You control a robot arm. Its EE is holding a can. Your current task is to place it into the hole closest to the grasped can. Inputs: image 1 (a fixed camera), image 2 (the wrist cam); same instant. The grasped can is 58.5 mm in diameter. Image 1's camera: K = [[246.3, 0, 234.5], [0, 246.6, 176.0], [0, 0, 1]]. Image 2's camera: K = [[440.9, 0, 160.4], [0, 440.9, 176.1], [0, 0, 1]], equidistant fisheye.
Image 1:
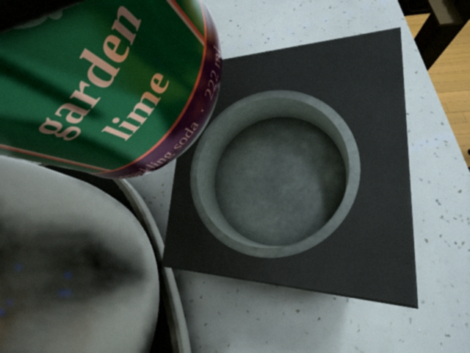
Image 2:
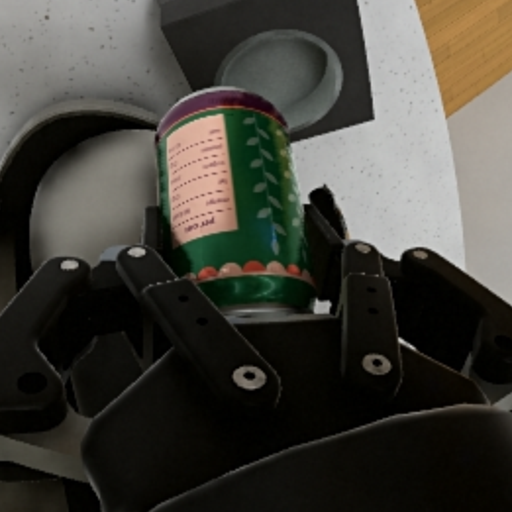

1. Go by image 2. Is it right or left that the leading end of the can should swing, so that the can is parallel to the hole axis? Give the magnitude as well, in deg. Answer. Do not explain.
0 deg

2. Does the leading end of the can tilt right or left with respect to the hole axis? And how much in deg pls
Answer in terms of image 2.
0 deg

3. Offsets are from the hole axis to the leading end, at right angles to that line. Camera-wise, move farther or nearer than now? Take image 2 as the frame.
Farther

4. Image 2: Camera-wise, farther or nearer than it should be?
Nearer

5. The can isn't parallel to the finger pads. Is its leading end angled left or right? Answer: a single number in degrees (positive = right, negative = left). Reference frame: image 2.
0

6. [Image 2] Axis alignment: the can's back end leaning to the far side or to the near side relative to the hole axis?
far side

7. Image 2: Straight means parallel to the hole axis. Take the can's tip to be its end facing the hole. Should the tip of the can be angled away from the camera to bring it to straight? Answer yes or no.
yes
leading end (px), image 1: (148, 92)
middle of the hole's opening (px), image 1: (265, 168)
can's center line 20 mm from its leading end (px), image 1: (93, 55)
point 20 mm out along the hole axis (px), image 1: (250, 152)
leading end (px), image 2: (220, 129)
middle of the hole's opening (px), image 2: (279, 86)
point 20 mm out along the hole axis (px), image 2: (286, 111)
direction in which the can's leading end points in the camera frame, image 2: [0.00, -0.80, 0.61]
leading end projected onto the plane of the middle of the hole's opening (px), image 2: (214, 81)
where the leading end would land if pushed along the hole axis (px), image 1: (202, 135)

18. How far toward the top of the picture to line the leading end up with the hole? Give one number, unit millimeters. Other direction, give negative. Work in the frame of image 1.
-18.4
